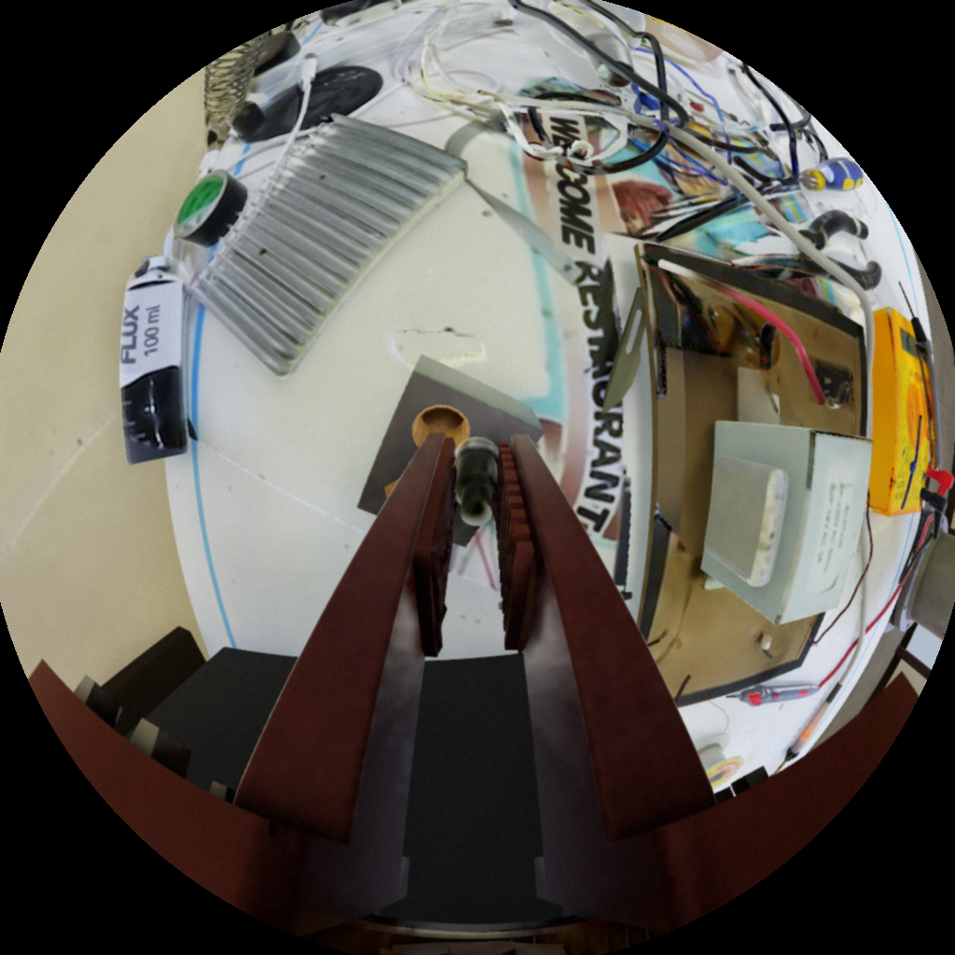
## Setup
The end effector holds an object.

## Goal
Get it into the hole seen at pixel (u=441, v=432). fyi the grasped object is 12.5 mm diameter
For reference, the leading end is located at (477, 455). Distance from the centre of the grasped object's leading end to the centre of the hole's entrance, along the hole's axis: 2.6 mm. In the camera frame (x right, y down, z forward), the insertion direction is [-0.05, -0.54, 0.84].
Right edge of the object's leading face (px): (499, 456)
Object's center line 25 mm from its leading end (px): (476, 505)
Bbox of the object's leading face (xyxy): [455, 435, 499, 475]
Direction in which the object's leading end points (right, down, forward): [0.01, -0.49, 0.87]
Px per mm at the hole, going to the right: 3.6
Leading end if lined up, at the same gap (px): (440, 436)
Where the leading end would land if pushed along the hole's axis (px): (476, 451)

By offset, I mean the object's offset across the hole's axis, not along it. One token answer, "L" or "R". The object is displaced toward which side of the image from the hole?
R

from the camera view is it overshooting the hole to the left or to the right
to the right

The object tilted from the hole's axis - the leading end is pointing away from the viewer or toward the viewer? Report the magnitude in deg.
Away, 3°

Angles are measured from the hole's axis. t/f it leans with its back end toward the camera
true

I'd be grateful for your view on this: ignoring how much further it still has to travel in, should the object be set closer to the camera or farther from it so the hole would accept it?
closer

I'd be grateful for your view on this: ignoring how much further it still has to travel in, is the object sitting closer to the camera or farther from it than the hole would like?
farther
